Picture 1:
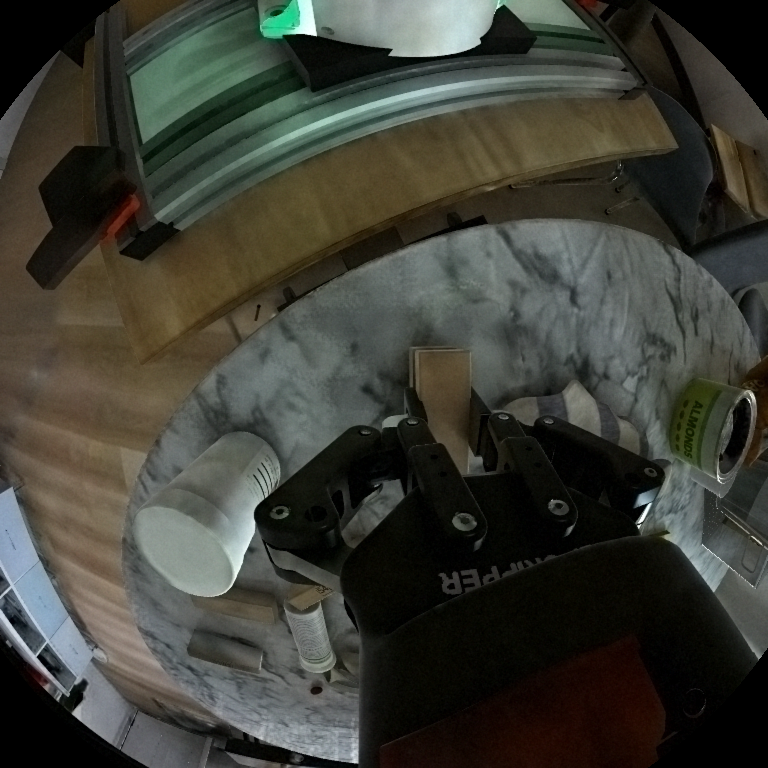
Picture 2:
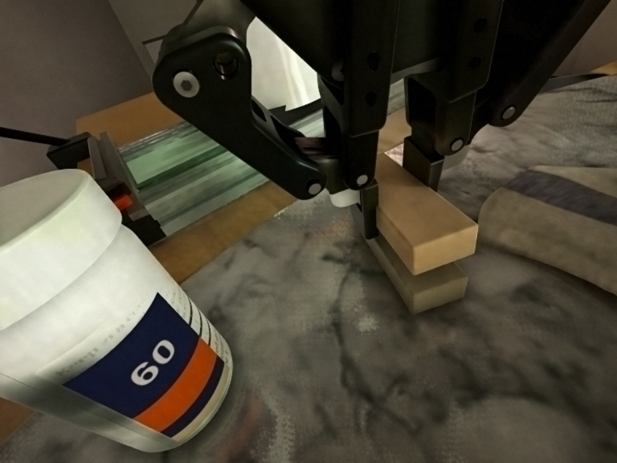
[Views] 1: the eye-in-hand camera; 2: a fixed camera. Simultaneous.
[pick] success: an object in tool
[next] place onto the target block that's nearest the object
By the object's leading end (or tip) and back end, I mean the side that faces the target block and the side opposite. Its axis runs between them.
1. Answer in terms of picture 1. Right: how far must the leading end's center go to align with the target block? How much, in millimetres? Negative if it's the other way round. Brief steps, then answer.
Leading end at [439, 422], target block at [435, 415]
Gap along the axis ≈ 12.2 mm
Pushed straight on, it lands at [434, 416]
Its miss has a component of 0.8 px left
Scale that way ≈ 1.76 px/mm
Offset = 0.8 / 1.76 = 0.5 mm
Final answer: 0.5
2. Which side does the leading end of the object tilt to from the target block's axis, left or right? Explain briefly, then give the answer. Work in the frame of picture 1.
Leading end at [439, 422]
10 mm back along its center line: [443, 428]
If it were straight, that would be at [444, 428]
The difference has a component of 0.7 px left
At about 1.98 px/mm, that's 0.7 / 1.98 = 0.4 mm
Its back end leans asin(0.4 / 10) = 2° that way, so its leading end points right
Final answer: right
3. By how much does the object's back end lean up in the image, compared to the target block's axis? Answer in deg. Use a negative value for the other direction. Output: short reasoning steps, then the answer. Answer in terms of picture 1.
Leading end at [439, 422]
10 mm back along its center line: [443, 428]
If it were straight, that would be at [444, 428]
The difference has a component of 0.7 px up in the image
At about 1.95 px/mm, that's 0.7 / 1.95 = 0.4 mm
Its back end leans asin(0.4 / 10) = 2° that way, so its leading end points down in the image
Final answer: 2
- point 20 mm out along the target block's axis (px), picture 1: [444, 426]
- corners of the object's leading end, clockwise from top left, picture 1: [414, 350], [463, 349], [460, 485], [416, 489]
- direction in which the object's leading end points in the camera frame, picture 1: [-0.03, -0.15, 0.99]
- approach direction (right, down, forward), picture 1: [-0.06, -0.19, 0.98]
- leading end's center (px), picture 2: [396, 213]
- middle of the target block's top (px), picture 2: [397, 231]
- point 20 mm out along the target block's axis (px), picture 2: [397, 200]
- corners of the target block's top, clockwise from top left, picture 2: [349, 202], [388, 189], [470, 277], [412, 296]
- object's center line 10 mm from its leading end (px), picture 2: [395, 196]
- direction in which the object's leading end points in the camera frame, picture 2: [0.26, 0.75, 0.61]
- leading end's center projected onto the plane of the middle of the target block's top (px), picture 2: [397, 232]
